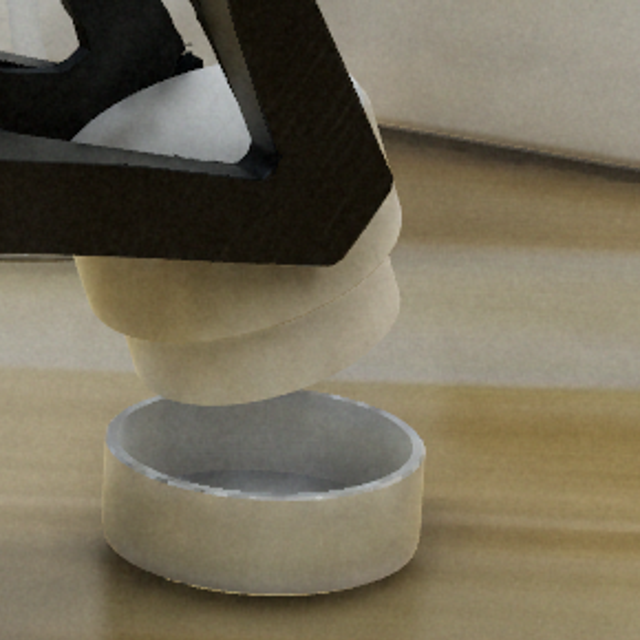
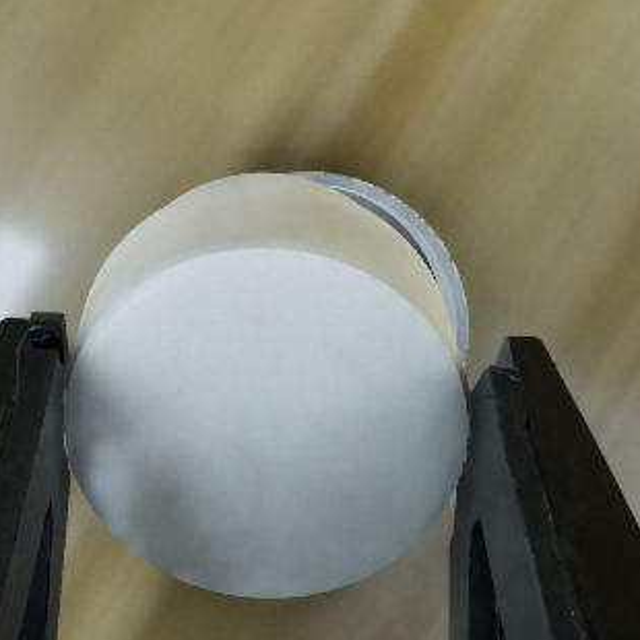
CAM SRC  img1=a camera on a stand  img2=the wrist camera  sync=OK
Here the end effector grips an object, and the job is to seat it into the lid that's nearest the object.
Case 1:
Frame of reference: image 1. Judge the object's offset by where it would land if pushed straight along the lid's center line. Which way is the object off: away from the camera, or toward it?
away
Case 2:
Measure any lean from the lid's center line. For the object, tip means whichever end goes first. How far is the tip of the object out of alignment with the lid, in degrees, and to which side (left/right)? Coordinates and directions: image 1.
17 degrees, right
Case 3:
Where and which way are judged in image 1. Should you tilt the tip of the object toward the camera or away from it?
toward
